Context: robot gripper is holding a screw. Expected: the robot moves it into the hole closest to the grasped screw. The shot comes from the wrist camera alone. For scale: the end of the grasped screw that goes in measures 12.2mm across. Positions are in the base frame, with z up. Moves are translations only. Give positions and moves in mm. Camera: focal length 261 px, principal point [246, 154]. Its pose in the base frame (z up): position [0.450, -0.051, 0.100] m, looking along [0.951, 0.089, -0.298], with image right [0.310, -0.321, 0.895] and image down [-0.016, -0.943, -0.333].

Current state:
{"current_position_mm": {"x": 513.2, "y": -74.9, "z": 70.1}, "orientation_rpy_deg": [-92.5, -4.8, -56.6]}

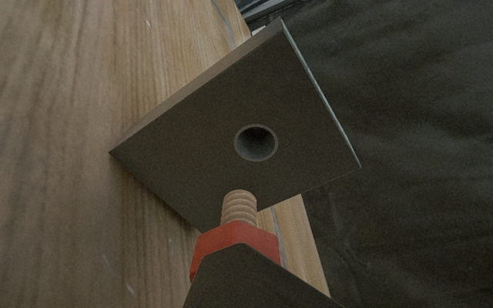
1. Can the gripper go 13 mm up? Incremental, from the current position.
{"x": 0.0, "y": 0.0, "z": 13.0}
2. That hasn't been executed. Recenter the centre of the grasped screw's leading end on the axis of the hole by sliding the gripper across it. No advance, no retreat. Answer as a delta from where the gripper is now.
{"x": -0.7, "y": 1.0, "z": 6.0}
